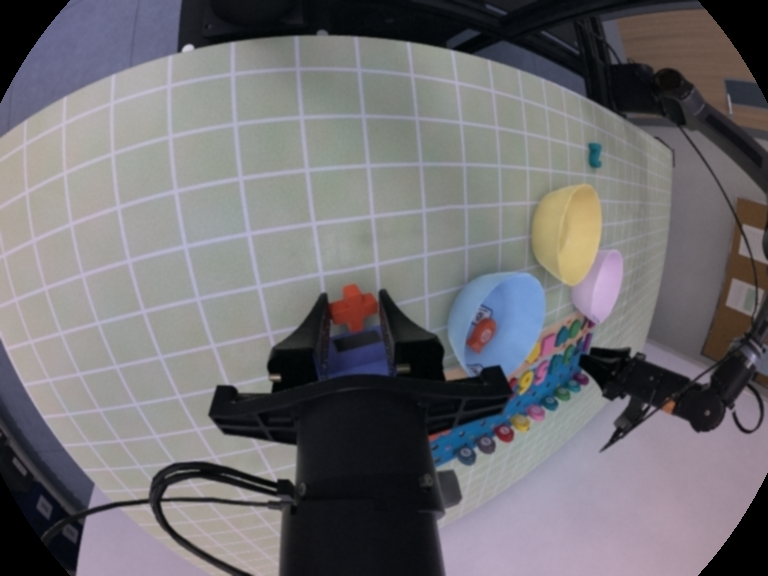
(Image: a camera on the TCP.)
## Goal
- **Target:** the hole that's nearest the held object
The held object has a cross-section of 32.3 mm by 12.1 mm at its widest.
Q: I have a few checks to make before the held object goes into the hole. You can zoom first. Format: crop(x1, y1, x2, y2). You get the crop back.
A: crop(300, 260, 400, 360)
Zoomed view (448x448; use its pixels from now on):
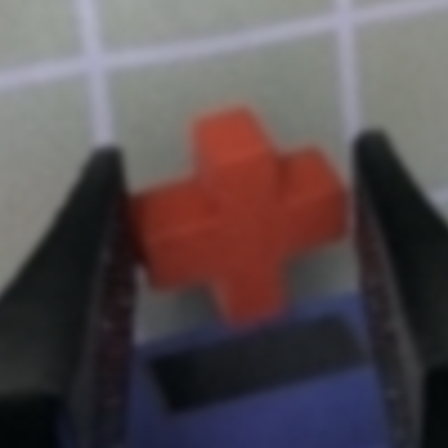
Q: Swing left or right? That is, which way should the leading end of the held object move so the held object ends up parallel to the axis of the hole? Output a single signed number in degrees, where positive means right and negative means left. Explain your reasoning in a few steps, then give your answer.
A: Leading end at (245, 299)
30 mm back along its center line: (233, 148)
If it were straight, that would be at (247, 146)
The difference has a component of 13.1 px left
At about 6.84 px/mm, that's 13.1 / 6.84 = 1.9 mm
Its rear end leans asin(1.9 / 30) = 4° that way, so its leading end points right
So: -4
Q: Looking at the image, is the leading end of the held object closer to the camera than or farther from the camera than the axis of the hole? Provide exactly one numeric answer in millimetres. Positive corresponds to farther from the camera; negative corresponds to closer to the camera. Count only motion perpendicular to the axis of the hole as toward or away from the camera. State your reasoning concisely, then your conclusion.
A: Leading end at (245, 299), hole at (257, 361)
Gap along the axis ≈ 7.4 mm
Pushed straight in, it lands at (245, 333)
Its miss has a component of 28.7 px farther from the camera
Scale that way ≈ 4.27 px/mm
Offset = 28.7 / 4.27 = 6.7 mm
So: 6.7
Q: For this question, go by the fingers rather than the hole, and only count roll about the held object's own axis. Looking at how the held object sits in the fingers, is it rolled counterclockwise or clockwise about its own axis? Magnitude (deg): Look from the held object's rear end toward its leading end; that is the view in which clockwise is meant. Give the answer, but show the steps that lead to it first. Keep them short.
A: Across its leading end, its midline runs from (217, 307) to (273, 291)
Square in the fingers, that would run from (216, 301) to (275, 297)
So it's rolled about 17° counterclockwise
So: 17° counterclockwise
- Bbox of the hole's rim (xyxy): [146, 312, 369, 415]
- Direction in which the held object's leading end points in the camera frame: [0.00, 0.82, 0.58]
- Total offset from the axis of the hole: 7.0 mm
